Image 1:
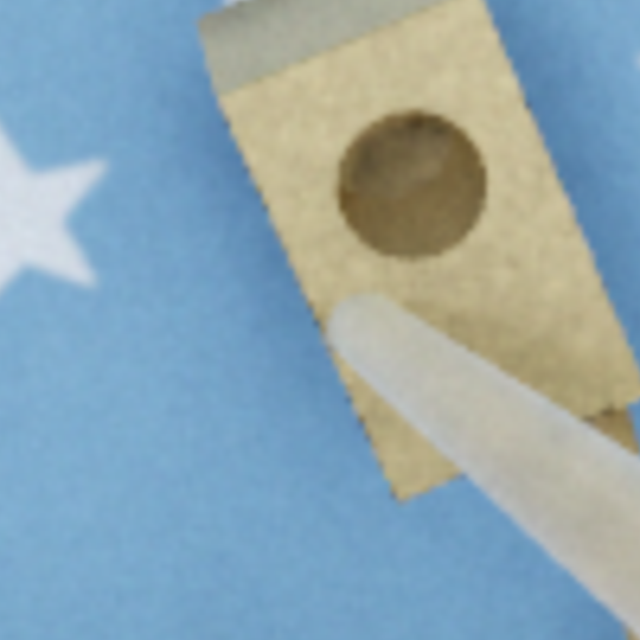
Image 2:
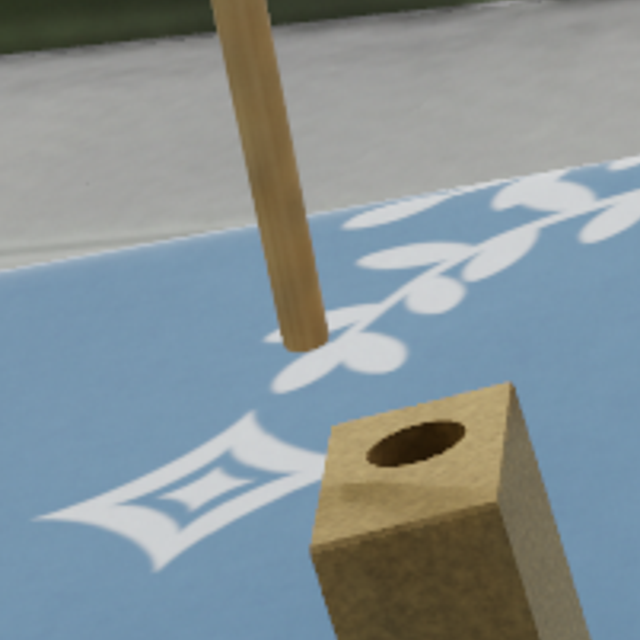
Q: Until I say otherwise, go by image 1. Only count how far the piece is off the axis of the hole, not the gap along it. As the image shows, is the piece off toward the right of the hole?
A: No
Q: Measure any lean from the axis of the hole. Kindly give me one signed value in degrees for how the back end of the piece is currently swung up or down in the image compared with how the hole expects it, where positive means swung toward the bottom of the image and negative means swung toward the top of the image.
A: -6°
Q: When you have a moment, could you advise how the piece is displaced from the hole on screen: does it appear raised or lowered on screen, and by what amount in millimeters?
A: Lowered, 6.1 mm
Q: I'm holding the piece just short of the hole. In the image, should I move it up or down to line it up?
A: up
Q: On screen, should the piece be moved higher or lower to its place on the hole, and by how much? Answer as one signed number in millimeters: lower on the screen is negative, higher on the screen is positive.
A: +6.1 mm
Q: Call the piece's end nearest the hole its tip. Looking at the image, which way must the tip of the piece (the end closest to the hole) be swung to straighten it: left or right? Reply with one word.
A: right
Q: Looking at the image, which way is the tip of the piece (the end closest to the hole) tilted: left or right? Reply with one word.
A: left
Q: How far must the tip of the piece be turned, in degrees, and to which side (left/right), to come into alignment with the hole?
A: 3 degrees, right
